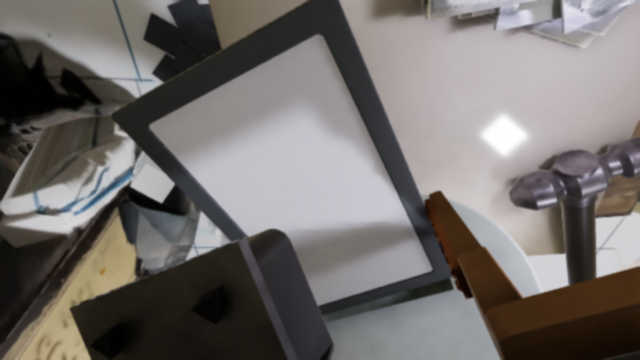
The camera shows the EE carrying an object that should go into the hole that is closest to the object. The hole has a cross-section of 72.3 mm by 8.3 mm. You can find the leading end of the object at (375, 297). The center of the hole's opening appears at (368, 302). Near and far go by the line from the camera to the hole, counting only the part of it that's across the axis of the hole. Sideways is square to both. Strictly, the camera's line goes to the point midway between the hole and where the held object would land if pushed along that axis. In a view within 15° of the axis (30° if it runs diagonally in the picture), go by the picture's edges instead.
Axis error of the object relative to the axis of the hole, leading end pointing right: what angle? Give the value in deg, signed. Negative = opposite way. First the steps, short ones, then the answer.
Leading end at (375, 297)
50 mm back along its center line: (324, 222)
If it were straight, that would be at (325, 223)
The difference has a component of 0.0 px right
At about 2.86 px/mm, that's 0.0 / 2.86 = 0.0 mm
Its tail end leans asin(0.0 / 50) = 0° that way
Final answer: 0
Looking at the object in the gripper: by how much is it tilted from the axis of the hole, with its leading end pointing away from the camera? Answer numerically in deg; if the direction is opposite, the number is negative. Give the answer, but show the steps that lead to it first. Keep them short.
Leading end at (375, 297)
50 mm back along its center line: (324, 222)
If it were straight, that would be at (325, 223)
The difference has a component of 0.5 px farther from the camera
At about 1.84 px/mm, that's 0.5 / 1.84 = 0.3 mm
Its tail end leans asin(0.3 / 50) = 0° that way
Final answer: 0
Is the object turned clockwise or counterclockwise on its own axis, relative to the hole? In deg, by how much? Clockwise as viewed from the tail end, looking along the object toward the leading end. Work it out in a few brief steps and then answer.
Across its leading end, its midline runs from (308, 317) to (451, 274)
Matched to the hole, that would run from (308, 315) to (452, 276)
So it's rolled about 2° counterclockwise
Final answer: 2° counterclockwise
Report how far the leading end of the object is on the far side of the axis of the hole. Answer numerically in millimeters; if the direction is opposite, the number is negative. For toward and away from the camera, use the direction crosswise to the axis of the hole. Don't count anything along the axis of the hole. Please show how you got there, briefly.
Leading end at (375, 297), hole at (368, 302)
Gap along the axis ≈ 3.5 mm
Pushed straight in, it lands at (378, 301)
Its miss has a component of 4.8 px closer to the camera
Scale that way ≈ 1.99 px/mm
Offset = 4.8 / 1.99 = 2.4 mm
Final answer: -2.4
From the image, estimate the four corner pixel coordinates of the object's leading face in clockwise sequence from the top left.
(308, 314), (450, 271), (453, 277), (308, 320)
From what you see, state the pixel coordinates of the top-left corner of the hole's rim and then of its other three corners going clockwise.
(297, 313), (447, 272), (454, 289), (296, 330)
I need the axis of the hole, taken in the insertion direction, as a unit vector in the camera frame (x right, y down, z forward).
[0.45, 0.71, 0.55]
